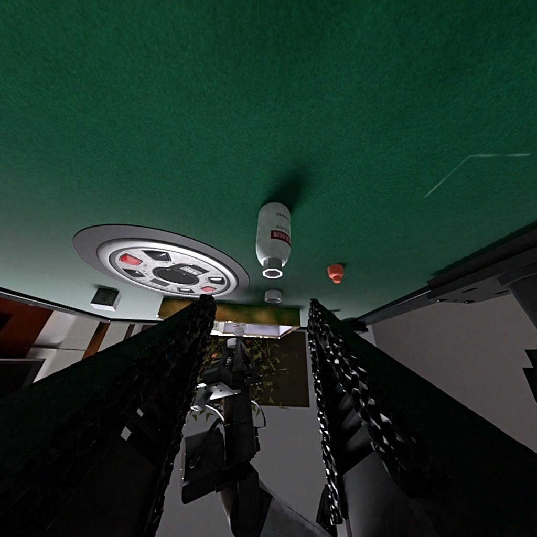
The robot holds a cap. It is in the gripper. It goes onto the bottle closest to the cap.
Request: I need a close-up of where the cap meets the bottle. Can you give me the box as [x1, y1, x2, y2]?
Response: [190, 300, 290, 400]
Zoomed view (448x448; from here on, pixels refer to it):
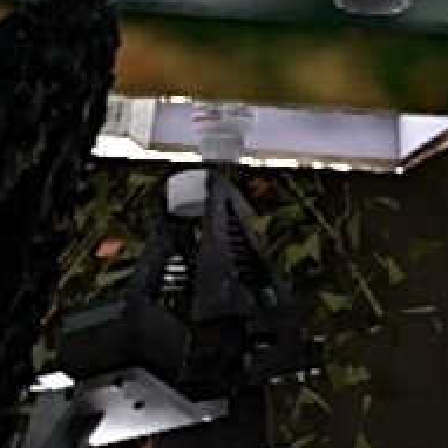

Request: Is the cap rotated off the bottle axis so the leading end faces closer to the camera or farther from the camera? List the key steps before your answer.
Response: If it were straight, the cap would be seen about 85° from end-on
It's seen about 72° from end-on
Its back end leans 85 - 72 = 13° closer to the camera, so its leading end points farther from the camera
So: farther

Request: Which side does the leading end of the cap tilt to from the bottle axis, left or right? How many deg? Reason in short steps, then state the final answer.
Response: Leading end at x=195, y=179
10 mm back along its center line: x=196, y=198
If it were straight, that would be at x=193, y=198
The difference has a component of 2.6 px right
At about 1.84 px/mm, that's 2.6 / 1.84 = 1.4 mm
Its back end leans asin(1.4 / 10) = 8° that way, so its leading end points left
So: left, 8°
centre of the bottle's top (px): x=220, y=162
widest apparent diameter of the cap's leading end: 55 px
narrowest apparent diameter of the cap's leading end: 17 px
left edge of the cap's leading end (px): x=168, y=181
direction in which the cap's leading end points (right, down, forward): [-0.14, -0.77, 0.62]
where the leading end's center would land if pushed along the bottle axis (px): x=197, y=162
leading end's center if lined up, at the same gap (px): x=218, y=179
